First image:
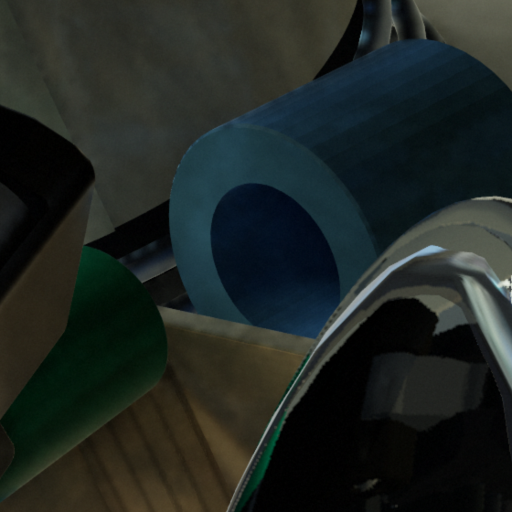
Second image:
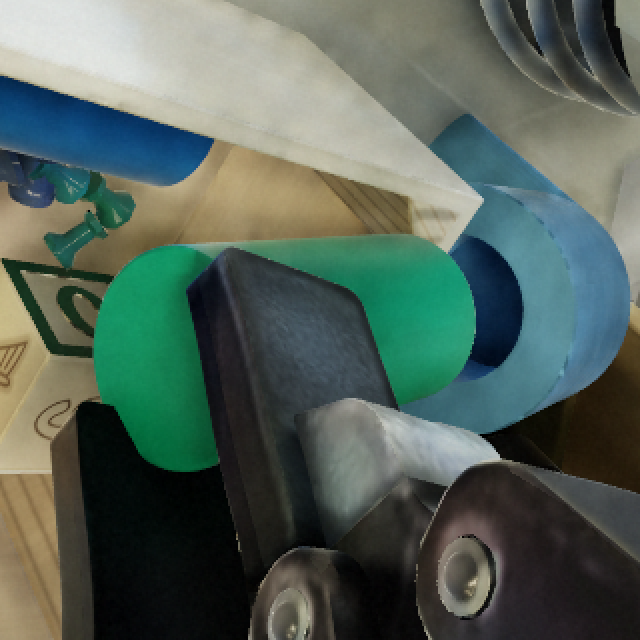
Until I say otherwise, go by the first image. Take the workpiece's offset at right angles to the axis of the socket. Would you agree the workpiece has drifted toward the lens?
No
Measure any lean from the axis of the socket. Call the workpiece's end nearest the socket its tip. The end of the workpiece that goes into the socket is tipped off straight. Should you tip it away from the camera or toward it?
toward
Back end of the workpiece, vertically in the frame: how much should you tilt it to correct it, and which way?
6°, up
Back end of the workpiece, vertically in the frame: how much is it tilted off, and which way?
6°, down
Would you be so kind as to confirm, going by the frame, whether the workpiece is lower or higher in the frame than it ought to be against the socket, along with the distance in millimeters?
Higher, 5.5 mm
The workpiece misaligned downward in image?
No
